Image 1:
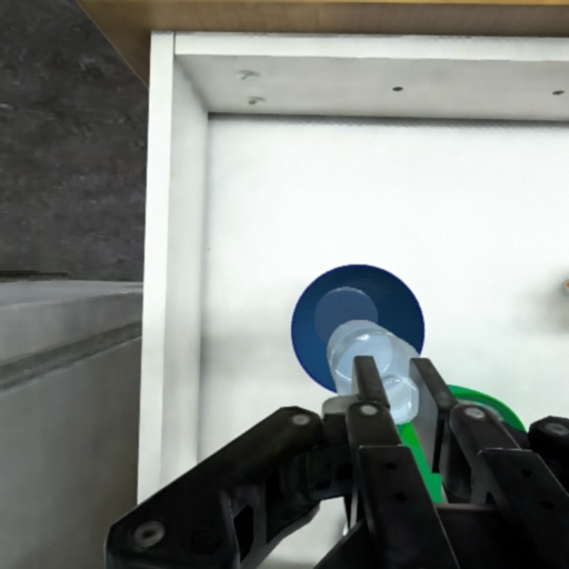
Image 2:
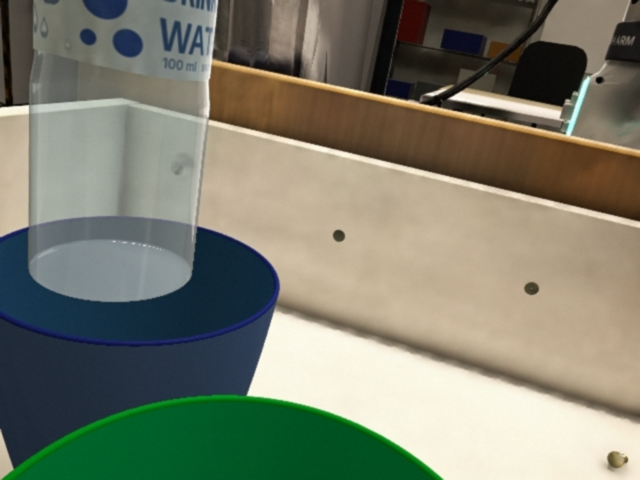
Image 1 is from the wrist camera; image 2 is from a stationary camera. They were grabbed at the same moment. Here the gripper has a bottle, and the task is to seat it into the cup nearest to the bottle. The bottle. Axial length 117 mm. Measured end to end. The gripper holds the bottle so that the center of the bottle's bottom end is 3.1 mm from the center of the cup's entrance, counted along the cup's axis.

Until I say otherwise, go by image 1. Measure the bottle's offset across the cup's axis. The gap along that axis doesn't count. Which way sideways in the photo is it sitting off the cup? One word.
right

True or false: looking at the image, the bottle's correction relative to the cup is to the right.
False

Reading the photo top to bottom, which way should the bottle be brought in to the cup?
Toward the top

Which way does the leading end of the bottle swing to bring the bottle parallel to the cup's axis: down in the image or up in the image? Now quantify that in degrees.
1.0 deg up

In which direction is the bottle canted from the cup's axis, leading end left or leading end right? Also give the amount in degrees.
0.5 deg right
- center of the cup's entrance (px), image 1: (357, 330)
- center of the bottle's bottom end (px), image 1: (359, 352)
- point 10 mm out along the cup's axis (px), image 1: (359, 332)
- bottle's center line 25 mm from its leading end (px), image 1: (364, 358)
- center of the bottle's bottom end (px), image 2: (114, 270)
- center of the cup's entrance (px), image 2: (137, 265)
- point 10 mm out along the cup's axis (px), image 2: (139, 231)
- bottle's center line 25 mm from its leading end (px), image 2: (119, 173)
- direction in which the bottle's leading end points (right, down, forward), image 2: [-0.17, 0.93, 0.32]
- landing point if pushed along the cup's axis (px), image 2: (113, 282)
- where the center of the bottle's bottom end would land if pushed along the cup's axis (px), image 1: (358, 351)

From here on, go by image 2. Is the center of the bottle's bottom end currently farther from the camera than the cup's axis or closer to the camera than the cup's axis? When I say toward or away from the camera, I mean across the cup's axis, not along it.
closer

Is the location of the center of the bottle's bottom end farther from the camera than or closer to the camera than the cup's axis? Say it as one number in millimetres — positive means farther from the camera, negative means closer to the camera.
-11
